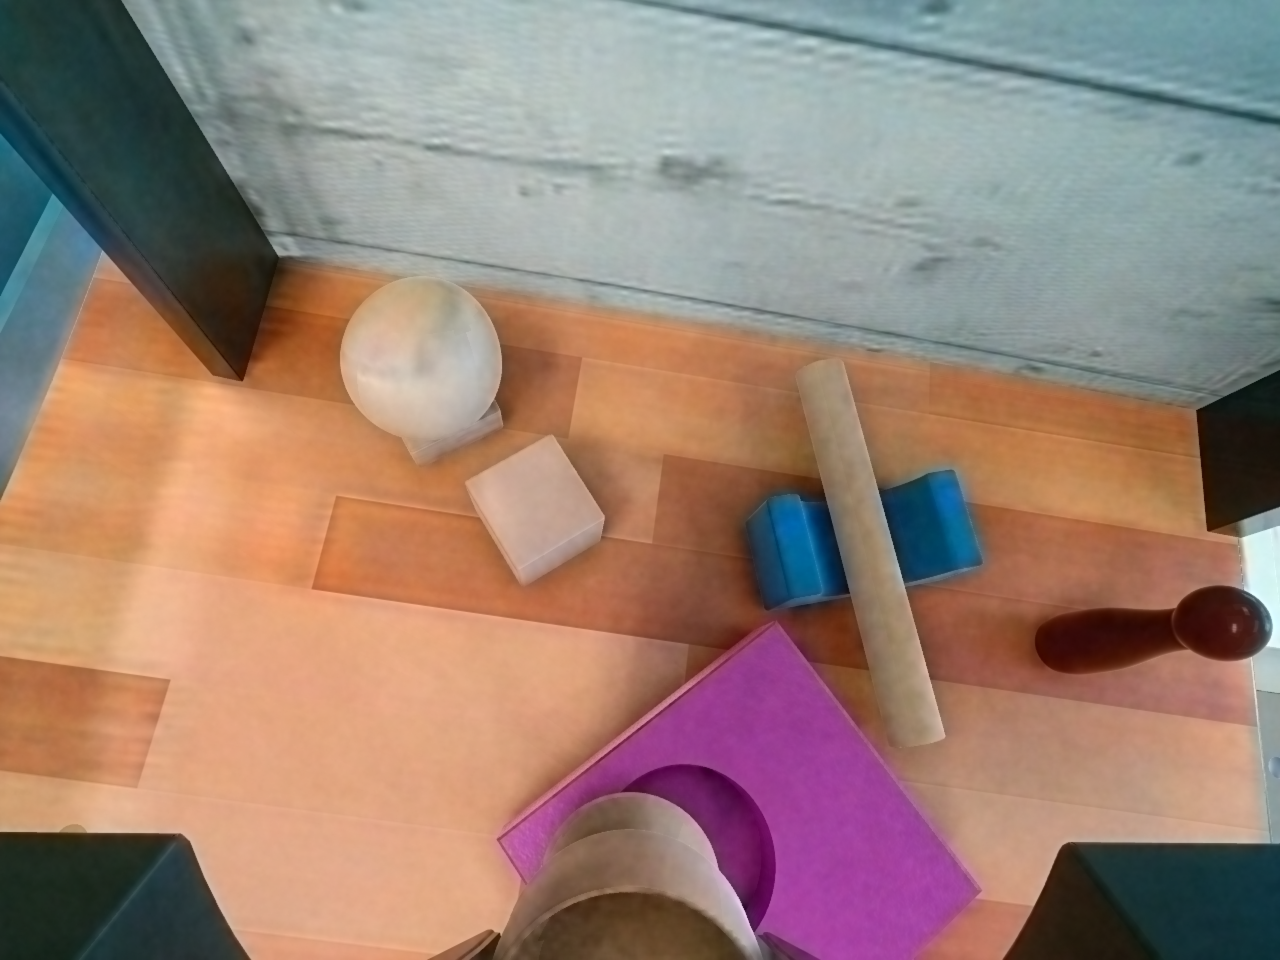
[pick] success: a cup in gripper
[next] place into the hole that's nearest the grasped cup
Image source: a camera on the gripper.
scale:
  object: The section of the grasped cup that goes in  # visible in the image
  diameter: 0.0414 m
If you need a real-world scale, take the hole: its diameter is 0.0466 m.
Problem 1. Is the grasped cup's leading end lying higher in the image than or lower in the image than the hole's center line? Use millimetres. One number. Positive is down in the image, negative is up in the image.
1.2

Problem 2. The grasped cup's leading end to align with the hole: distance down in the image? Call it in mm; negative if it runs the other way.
-1.2

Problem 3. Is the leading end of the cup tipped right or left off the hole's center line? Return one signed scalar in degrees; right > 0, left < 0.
5

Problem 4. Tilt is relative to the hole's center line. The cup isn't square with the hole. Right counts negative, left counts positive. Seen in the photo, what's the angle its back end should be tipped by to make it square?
-5°

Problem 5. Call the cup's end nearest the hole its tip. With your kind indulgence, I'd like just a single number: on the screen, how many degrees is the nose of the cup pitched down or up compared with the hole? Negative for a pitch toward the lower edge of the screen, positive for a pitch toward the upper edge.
+12°

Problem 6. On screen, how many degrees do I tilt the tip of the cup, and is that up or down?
12°, down
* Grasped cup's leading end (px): [629, 881]
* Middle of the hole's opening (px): [684, 862]
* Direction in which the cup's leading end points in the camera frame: [-0.01, 0.08, 1.00]

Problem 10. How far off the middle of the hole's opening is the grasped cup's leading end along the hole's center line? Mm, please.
Can't tell exactly from nearly end-on: roughly 0 to 22 mm. A side view would settle it.
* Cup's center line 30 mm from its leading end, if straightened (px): [642, 913]
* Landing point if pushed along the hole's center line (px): [625, 869]
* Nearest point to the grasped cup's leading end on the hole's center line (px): [693, 873]
